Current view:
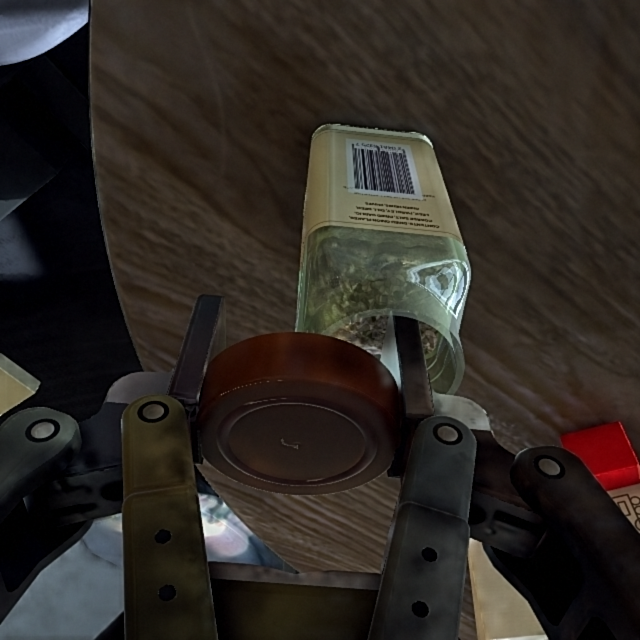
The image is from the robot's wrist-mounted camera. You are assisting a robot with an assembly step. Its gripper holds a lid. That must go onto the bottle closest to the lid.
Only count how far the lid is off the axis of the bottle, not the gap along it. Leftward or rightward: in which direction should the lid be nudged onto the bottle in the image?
Rightward
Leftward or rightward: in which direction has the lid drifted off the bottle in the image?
Leftward
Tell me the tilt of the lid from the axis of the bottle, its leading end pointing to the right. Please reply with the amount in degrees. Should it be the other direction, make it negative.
1
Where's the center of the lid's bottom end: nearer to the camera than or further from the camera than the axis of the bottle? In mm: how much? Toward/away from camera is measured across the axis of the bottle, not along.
Nearer, 1.9 mm
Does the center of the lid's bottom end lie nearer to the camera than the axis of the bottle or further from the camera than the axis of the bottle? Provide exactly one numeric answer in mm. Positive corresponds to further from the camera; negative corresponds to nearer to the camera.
-1.9
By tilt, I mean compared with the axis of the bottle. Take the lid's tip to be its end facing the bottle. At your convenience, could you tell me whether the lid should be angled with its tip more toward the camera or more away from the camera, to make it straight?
Away
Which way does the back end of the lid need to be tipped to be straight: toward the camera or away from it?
The back end needs to be tipped toward the camera.
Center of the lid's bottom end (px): [299, 399]
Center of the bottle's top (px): [383, 372]
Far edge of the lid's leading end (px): [305, 453]
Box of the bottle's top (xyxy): [303, 308, 464, 426]
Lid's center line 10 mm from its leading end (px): [297, 436]
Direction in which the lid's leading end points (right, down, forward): [0.03, -0.72, 0.70]
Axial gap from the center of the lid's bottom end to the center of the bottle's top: 10.5 mm
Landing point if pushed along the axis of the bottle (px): [301, 367]
